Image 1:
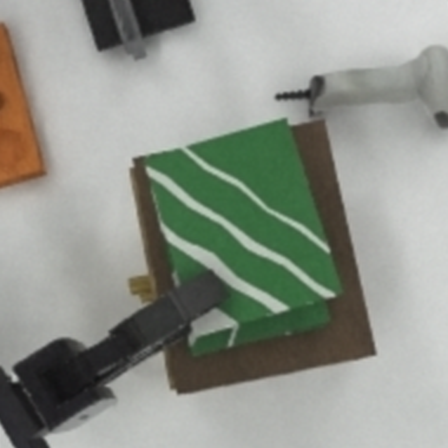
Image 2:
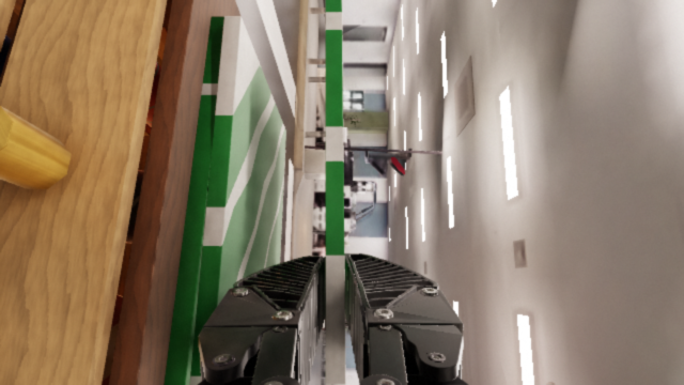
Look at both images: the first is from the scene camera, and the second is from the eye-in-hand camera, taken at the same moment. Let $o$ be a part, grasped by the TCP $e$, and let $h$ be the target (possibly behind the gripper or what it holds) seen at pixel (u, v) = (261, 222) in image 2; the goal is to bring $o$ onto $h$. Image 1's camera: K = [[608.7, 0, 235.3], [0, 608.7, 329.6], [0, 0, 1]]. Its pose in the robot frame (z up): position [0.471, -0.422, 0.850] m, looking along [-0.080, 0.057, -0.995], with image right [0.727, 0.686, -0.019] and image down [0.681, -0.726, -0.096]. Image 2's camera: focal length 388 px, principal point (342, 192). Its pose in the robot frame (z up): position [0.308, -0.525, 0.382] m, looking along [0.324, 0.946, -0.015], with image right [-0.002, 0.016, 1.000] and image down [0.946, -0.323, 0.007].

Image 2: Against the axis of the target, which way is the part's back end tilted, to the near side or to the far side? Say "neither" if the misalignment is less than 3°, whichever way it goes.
neither
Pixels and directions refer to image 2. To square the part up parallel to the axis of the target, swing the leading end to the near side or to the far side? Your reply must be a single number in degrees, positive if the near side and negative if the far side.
-1
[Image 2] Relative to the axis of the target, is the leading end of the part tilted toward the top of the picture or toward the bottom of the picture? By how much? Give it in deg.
Down, 1°
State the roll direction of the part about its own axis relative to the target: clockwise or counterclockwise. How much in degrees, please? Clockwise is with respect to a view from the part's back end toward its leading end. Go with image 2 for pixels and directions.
Counterclockwise, 2°
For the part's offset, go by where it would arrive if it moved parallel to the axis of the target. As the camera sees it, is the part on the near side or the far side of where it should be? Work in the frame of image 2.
the far side
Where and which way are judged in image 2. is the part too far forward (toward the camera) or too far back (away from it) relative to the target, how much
too far back, 7.9 mm
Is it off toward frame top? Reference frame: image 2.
Yes
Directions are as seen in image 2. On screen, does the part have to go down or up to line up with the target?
Down
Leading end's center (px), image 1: (241, 226)
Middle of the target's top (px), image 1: (239, 253)
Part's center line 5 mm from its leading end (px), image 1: (241, 224)
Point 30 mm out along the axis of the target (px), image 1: (239, 245)
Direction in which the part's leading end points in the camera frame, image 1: [0.01, 0.12, 0.99]
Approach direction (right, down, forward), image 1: [0.02, 0.10, 1.00]
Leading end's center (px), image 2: (329, 200)
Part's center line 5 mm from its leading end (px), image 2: (339, 200)
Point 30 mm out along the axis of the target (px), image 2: (320, 222)
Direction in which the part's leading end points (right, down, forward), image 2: [-1.00, 0.01, 0.00]
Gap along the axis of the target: 34.2 mm
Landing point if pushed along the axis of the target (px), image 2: (265, 199)
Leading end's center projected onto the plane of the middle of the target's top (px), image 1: (242, 237)
